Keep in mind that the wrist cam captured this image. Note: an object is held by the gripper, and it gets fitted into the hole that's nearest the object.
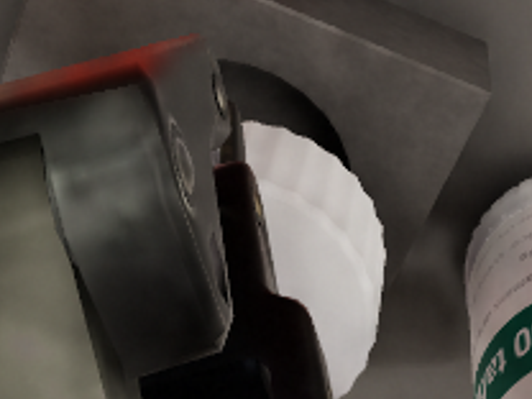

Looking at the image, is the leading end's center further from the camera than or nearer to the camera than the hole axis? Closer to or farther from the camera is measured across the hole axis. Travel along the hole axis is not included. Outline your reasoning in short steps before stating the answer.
Leading end at [246, 247], hole at [218, 180]
Gap along the axis ≈ 12.0 mm
Pushed straight in, it lands at [257, 209]
Its miss has a component of 14.6 px further from the camera
Scale that way ≈ 4.34 px/mm
Offset = 14.6 / 4.34 = 3.4 mm
Answer: Further
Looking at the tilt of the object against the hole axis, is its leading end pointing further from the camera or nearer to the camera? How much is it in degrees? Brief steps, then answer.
Leading end at [246, 247]
10 mm back along its center line: [236, 279]
If it were straight, that would be at [235, 282]
The difference has a component of 2.7 px nearer to the camera
At about 4.69 px/mm, that's 2.7 / 4.69 = 0.6 mm
Its tail end leans asin(0.6 / 10) = 3° that way, so its leading end points further from the camera
Answer: Further, 3°
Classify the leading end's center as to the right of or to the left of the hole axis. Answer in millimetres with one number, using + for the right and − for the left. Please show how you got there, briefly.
Leading end at [246, 247], hole at [218, 180]
Gap along the axis ≈ 12.0 mm
Pushed straight in, it lands at [257, 209]
Its miss has a component of 46.2 px to the right
Scale that way ≈ 5.11 px/mm
Offset = 46.2 / 5.11 = 9.0 mm
Answer: 9.0
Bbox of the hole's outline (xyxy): [89, 58, 351, 293]
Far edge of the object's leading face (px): [207, 356]
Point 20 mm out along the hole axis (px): [194, 242]
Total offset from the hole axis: 9.7 mm
